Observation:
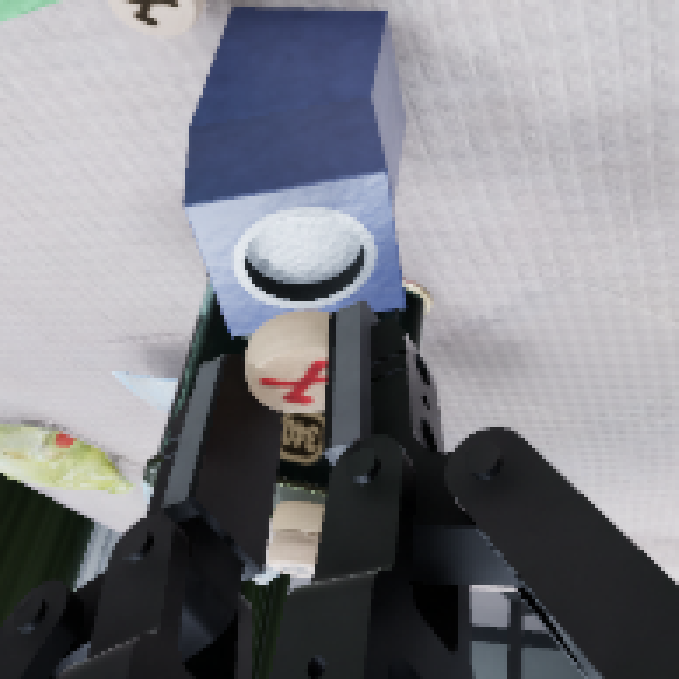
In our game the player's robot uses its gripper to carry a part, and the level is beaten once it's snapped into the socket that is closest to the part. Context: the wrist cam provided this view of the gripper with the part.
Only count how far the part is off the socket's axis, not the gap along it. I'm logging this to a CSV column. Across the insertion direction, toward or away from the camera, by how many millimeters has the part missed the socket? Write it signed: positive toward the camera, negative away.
3.5
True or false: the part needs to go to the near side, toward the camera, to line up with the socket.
False
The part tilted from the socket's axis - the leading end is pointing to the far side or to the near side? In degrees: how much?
3° to the near side
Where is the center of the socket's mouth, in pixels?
(305, 260)
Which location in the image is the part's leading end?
(305, 342)
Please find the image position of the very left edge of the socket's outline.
(244, 265)
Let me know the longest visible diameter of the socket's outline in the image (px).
121
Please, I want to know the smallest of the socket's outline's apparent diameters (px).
85
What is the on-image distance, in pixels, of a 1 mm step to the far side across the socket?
3.0
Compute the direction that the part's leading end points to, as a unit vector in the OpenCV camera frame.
[-0.11, -0.68, 0.73]
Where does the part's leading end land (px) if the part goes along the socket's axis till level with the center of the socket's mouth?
(297, 250)
